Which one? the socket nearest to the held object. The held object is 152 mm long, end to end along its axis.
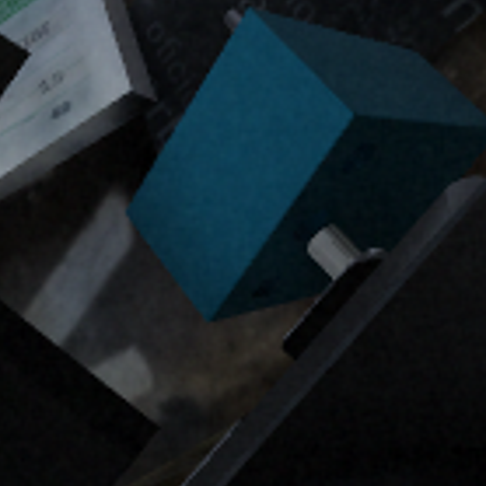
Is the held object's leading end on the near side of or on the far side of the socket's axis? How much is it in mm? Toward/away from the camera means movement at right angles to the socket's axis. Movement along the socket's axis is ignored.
Can't tell exactly from this view: somewhere between 6.0 mm to the near side and 4.0 mm to the far side. I'd look again from closer, or from another side.

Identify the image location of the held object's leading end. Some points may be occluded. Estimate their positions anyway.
x=322, y=239

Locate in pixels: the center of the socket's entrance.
x=311, y=225

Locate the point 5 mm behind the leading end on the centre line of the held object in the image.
x=334, y=252

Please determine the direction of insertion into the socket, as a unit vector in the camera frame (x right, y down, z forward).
[-0.66, -0.66, 0.36]

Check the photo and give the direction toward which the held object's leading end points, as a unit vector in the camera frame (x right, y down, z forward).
[-0.68, -0.64, 0.37]

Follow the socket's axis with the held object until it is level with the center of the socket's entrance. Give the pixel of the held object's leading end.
x=311, y=226

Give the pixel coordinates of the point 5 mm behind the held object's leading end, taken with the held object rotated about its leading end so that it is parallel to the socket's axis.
x=334, y=252
